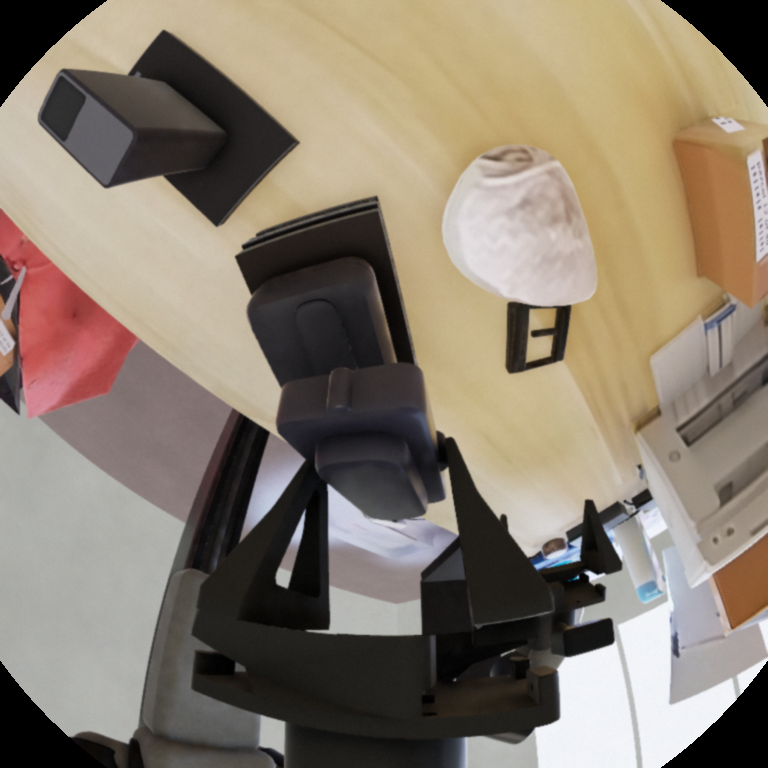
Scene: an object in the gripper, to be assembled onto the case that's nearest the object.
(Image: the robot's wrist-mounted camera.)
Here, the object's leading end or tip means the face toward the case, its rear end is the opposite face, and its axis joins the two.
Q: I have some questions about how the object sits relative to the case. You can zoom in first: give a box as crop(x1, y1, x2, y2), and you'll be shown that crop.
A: crop(120, 200, 510, 590)
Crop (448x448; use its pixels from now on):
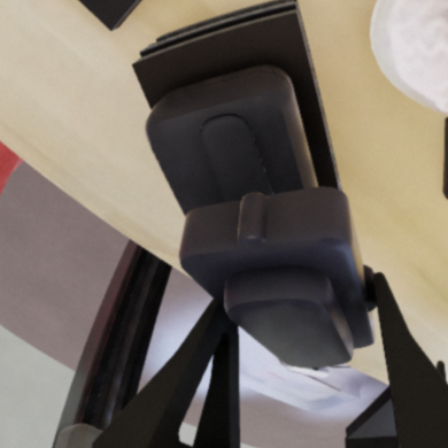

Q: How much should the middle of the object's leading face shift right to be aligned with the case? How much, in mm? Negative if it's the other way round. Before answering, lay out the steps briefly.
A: Leading end at [300, 279], case at [252, 209]
Gap along the axis ≈ 45.5 mm
Pushed straight on, it lands at [299, 206]
Its miss has a component of 47.1 px right
Scale that way ≈ 2.12 px/mm
Offset = 47.1 / 2.12 = 22.2 mm
Answer: -22.2

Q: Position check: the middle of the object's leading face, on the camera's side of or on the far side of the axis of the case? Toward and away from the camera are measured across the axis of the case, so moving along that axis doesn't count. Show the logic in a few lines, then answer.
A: Leading end at [300, 279], case at [252, 209]
Gap along the axis ≈ 45.5 mm
Pushed straight on, it lands at [299, 206]
Its miss has a component of 7.2 px towards the camera
Scale that way ≈ 1.67 px/mm
Offset = 7.2 / 1.67 = 4.3 mm
Answer: Camera's side

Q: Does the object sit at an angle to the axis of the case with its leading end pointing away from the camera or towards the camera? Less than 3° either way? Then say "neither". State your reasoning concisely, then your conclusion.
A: Leading end at [300, 279]
20 mm back along its center line: [300, 329]
If it were straight, that would be at [300, 322]
The difference has a component of 8.2 px away from the camera
At about 1.61 px/mm, that's 8.2 / 1.61 = 5.1 mm
Its rear end leans asin(5.1 / 20) = 15° that way, so its leading end points towards the camera
Answer: Towards

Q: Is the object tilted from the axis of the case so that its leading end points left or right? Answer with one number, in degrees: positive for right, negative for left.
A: -2

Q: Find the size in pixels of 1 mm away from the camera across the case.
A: 1.6

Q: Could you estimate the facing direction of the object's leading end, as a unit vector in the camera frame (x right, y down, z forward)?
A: [-0.02, -0.80, 0.60]
